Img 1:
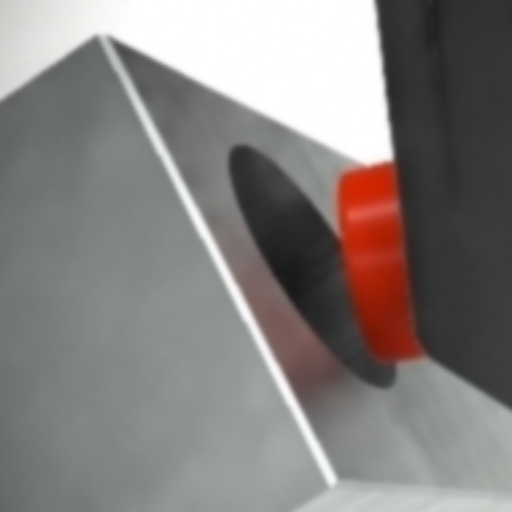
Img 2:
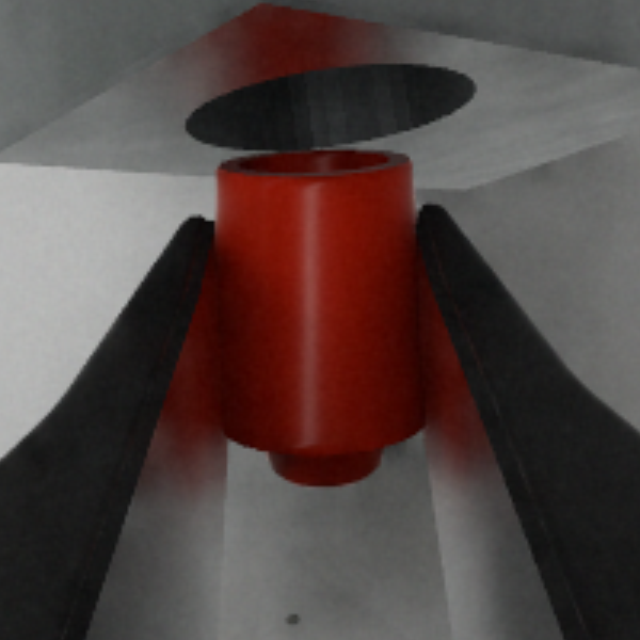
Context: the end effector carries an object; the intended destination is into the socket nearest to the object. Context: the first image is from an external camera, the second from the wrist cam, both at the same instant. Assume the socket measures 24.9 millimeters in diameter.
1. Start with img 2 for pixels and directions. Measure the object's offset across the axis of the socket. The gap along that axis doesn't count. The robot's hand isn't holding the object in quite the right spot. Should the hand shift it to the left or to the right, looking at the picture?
It should shift it to the right.

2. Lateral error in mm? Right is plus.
-2.0 mm

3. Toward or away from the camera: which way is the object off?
Away from the camera

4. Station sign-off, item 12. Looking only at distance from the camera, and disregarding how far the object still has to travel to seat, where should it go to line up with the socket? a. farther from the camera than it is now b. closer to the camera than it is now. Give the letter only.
b

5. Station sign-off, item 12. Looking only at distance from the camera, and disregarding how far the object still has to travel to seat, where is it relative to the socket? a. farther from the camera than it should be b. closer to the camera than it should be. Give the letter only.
a

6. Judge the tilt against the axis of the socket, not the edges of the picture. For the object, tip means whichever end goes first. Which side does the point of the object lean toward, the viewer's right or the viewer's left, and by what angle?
The viewer's right, 5°

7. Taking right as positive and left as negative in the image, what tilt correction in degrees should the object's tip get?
-5°

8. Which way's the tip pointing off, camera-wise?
Toward the camera.

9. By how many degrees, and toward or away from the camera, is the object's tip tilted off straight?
21 degrees, toward the camera.

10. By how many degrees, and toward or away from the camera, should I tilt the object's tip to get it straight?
21 degrees, away from the camera.
